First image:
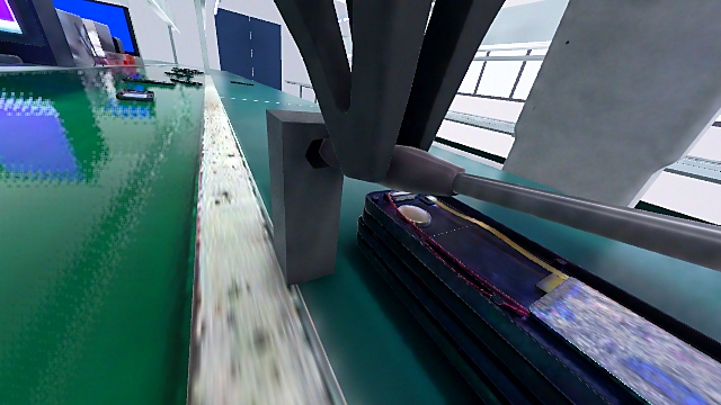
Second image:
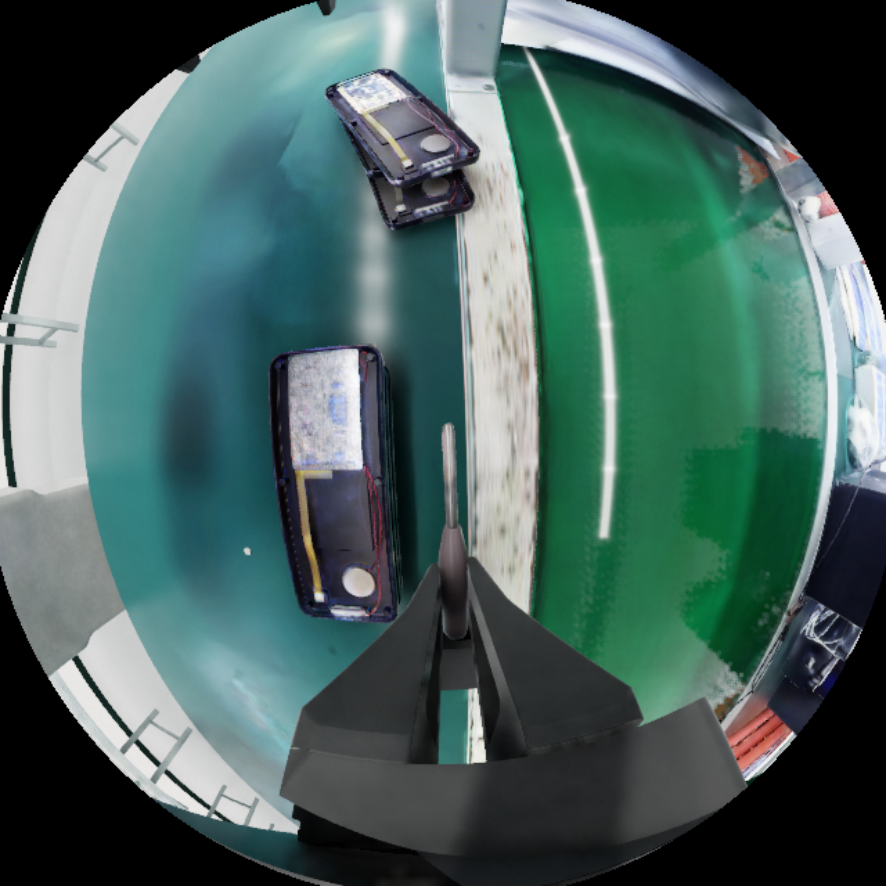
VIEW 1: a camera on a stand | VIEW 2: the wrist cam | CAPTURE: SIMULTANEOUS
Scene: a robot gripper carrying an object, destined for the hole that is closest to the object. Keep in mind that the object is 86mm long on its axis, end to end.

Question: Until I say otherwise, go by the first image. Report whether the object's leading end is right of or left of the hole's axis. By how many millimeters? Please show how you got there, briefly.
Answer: Leading end at (329, 150), hole at (321, 154)
Gap along the axis ≈ 1.3 mm
Pushed straight in, it lands at (328, 149)
Its miss has a component of 7.6 px right
Scale that way ≈ 2.61 px/mm
Offset = 7.6 / 2.61 = 2.9 mm
So: 2.9 mm right
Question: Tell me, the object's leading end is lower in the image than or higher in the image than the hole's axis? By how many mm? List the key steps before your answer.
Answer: Leading end at (329, 150), hole at (321, 154)
Gap along the axis ≈ 1.3 mm
Pushed straight in, it lands at (328, 149)
Its miss has a component of 3.6 px up in the image
Scale that way ≈ 2.67 px/mm
Offset = 3.6 / 2.67 = 1.3 mm
So: 1.3 mm higher
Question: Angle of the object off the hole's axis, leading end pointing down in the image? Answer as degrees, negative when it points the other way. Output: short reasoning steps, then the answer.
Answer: Leading end at (329, 150)
50 mm back along its center line: (444, 179)
If it were straight, that would be at (431, 221)
The difference has a component of 39.0 px up in the image
At about 4.59 px/mm, that's 39.0 / 4.59 = 8.5 mm
Its tail end leans asin(8.5 / 50) = 10° that way, so its leading end points down in the image
So: 10
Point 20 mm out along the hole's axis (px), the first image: (346, 173)
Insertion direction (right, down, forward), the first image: [-0.50, -0.45, 0.74]
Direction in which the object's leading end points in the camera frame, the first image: [-0.53, -0.29, 0.80]
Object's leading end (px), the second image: (455, 633)
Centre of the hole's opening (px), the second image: (462, 632)
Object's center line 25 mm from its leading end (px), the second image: (454, 590)
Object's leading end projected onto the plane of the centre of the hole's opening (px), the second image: (455, 635)
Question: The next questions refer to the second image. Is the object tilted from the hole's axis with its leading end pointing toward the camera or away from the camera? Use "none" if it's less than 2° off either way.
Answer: Away
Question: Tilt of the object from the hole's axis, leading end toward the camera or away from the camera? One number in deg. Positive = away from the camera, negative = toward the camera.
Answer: 10
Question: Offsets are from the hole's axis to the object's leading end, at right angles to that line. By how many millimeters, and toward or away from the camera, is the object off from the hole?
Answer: 1.9 mm toward the camera.
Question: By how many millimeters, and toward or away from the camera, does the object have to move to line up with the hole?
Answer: 1.9 mm away from the camera.
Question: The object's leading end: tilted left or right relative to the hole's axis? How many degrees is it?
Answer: 0°
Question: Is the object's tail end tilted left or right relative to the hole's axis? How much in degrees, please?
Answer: 0°
